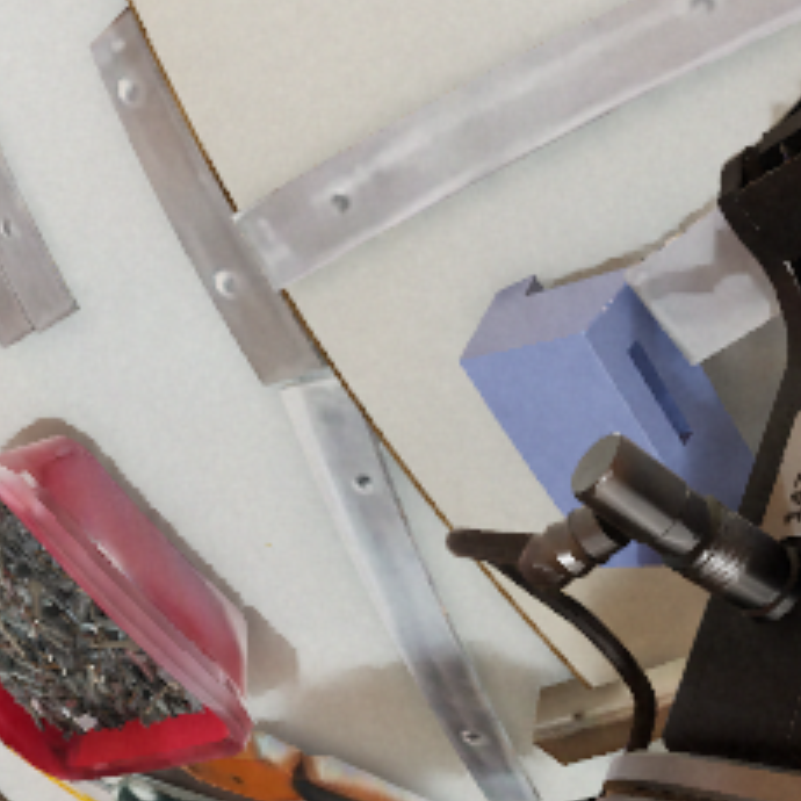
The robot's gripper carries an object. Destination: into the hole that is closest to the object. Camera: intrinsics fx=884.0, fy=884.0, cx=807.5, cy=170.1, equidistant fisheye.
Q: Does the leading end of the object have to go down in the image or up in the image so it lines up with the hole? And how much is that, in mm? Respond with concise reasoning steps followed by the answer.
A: Leading end at (659, 319), hole at (660, 393)
Gap along the axis ≈ 3.8 mm
Pushed straight in, it lands at (649, 321)
Its miss has a component of 72.7 px up in the image
Scale that way ≈ 3.68 px/mm
Offset = 72.7 / 3.68 = 19.8 mm
=> down, 19.8 mm
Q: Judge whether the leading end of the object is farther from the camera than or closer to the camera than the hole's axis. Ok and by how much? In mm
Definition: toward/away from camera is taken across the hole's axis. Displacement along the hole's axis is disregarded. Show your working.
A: Leading end at (659, 319), hole at (660, 393)
Gap along the axis ≈ 3.8 mm
Pushed straight in, it lands at (649, 321)
Its miss has a component of 4.0 px farther from the camera
Scale that way ≈ 2.23 px/mm
Offset = 4.0 / 2.23 = 1.8 mm
=> farther, 1.8 mm
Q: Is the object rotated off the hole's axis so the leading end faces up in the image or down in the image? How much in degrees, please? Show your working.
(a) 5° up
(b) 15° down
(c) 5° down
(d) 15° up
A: Leading end at (659, 319)
30 mm back along its center line: (739, 268)
If it were straight, that would be at (752, 296)
The difference has a component of 30.3 px up in the image
At about 3.95 px/mm, that's 30.3 / 3.95 = 7.7 mm
Its tail end leans asin(7.7 / 30) = 15° that way, so its leading end points down in the image
=> b
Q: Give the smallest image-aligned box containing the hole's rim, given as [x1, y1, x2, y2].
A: [626, 338, 692, 445]
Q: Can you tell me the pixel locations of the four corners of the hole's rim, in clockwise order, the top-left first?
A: (637, 338), (692, 431), (684, 445), (626, 351)
